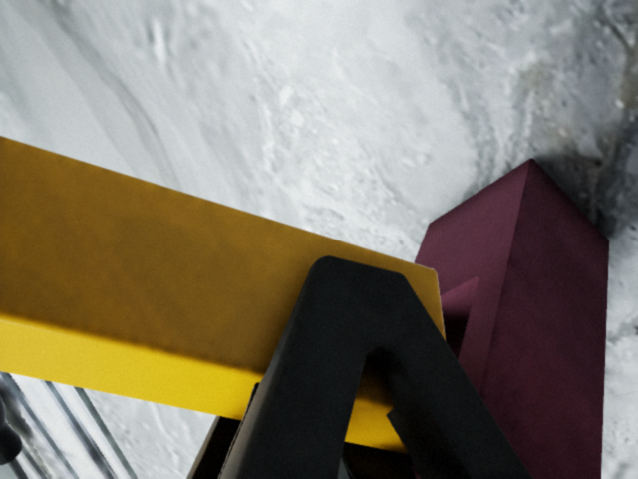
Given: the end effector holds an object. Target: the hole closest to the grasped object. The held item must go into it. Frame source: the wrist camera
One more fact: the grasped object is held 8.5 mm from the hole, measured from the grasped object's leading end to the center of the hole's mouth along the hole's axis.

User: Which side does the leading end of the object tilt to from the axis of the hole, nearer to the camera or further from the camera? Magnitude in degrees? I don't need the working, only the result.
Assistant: 8° further

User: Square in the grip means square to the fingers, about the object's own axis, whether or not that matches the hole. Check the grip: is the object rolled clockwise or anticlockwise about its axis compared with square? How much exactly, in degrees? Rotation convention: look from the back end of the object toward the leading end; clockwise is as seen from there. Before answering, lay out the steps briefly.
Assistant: Across its leading end, its midline runs from [416, 290] to [432, 439]
Square in the fingers, that would run from [418, 289] to [430, 440]
So it's rolled about 2° anticlockwise
So: 2° anticlockwise

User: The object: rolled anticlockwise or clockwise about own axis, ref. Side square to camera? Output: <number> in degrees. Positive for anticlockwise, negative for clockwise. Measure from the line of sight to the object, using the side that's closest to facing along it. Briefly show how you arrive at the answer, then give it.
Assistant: Across its leading end, its midline runs from [416, 290] to [432, 439]
Square to the camera, that would run from [442, 277] to [404, 443]
So it's rolled about 35° anticlockwise
So: +35

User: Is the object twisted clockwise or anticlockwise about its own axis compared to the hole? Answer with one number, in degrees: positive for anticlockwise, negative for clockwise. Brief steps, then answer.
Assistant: Across its leading end, its midline runs from [416, 290] to [432, 439]
Matched to the hole, that would run from [417, 289] to [431, 440]
So it's rolled about 1° anticlockwise
So: +1

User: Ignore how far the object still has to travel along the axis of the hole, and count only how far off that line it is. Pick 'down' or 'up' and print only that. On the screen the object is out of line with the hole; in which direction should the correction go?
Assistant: up

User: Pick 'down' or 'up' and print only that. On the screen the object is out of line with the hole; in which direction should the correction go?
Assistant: up

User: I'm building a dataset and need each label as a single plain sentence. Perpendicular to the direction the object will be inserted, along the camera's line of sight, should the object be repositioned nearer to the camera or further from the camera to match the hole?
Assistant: It should be repositioned further from the camera.

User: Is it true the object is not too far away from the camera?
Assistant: Yes

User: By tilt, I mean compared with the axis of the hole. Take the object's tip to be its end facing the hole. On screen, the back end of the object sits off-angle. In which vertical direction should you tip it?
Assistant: Up

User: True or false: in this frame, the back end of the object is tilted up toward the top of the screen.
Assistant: False
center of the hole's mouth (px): [428, 346]
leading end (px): [424, 359]
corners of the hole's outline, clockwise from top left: [413, 310], [479, 274], [448, 394], [372, 424]
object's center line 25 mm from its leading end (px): [283, 322]
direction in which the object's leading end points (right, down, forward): [0.91, 0.28, 0.31]
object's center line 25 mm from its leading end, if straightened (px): [316, 257]
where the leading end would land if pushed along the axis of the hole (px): [458, 391]
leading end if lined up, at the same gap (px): [398, 318]
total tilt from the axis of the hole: 26°
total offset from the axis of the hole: 20.4 mm
